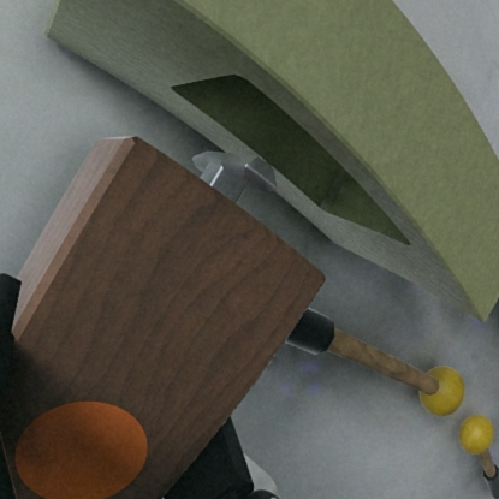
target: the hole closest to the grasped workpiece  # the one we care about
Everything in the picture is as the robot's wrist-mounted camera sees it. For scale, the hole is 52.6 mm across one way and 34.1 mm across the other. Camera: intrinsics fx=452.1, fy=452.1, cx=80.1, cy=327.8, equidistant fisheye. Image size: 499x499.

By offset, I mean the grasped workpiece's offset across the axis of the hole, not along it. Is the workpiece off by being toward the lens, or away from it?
Away from the lens, 3 mm.

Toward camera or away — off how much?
3 mm away from the camera.

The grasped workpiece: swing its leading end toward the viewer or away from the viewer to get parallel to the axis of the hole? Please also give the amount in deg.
1 degree toward

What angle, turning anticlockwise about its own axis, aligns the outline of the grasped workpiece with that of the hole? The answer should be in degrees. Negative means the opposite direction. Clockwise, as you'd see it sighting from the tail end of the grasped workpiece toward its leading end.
-2

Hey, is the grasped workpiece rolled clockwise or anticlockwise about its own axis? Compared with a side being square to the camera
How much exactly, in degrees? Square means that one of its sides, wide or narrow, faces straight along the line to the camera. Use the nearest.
24 degrees clockwise

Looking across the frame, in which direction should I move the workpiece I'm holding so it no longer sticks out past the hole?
To the right.

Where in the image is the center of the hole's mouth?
[294, 159]

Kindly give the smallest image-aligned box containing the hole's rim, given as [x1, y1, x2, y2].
[167, 73, 414, 248]

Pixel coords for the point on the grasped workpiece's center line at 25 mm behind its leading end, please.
[177, 255]

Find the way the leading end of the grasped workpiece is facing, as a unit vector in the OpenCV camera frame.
[0.50, -0.82, -0.28]

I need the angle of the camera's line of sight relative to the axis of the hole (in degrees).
75

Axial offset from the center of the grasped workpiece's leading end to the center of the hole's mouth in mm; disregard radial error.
6 mm

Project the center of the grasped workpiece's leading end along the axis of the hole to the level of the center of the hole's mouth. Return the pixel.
[251, 136]

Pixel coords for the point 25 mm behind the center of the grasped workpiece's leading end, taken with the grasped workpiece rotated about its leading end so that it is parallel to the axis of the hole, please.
[176, 254]
